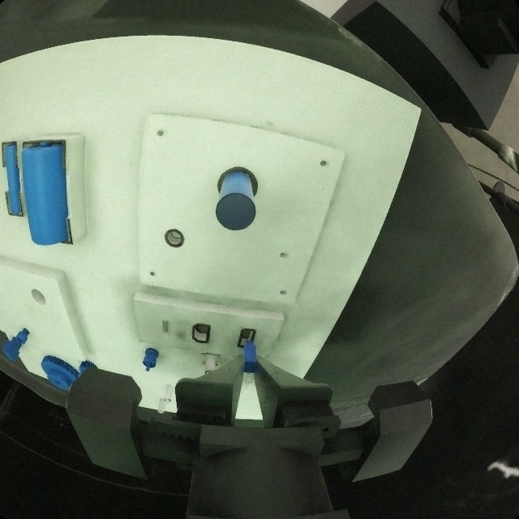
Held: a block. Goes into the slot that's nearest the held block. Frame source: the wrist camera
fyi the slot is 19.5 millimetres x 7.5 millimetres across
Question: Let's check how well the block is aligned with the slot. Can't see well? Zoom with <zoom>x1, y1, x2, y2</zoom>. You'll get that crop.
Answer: <zoom>190, 310, 290, 410</zoom>
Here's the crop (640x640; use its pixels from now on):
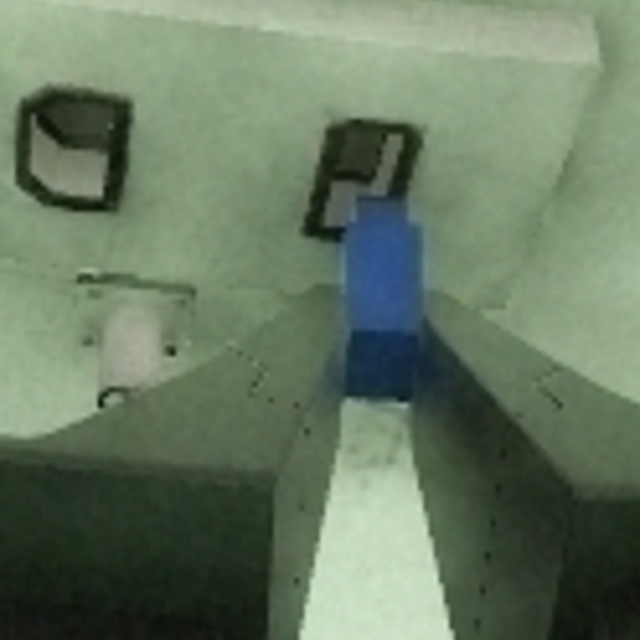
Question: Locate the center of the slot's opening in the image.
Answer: (361, 184)
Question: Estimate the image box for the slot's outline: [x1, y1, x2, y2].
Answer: [319, 130, 406, 234]
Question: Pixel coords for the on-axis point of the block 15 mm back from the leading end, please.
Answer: (378, 316)
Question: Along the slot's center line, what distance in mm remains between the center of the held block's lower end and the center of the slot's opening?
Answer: 5 mm
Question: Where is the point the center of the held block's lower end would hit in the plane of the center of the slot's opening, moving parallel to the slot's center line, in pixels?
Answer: (373, 232)
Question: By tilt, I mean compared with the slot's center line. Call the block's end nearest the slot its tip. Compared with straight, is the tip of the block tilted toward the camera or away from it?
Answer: The tip is tilted 23° away from the camera.
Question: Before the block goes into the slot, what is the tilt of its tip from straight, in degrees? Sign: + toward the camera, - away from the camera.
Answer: -23°
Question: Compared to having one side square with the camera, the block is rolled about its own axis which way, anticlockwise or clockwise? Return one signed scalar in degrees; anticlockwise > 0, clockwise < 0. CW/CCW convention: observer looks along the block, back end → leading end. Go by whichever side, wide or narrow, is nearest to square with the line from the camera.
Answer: -7
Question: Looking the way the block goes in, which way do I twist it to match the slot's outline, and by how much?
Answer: Clockwise, 5°
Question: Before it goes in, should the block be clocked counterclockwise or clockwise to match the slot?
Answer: clockwise
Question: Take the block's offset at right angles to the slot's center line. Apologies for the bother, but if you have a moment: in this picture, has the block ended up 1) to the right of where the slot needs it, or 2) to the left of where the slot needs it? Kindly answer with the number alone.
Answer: 1
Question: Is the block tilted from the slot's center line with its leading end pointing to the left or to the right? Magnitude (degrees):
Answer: 0 degrees
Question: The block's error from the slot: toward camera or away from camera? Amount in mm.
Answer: Away from camera, 10 mm.
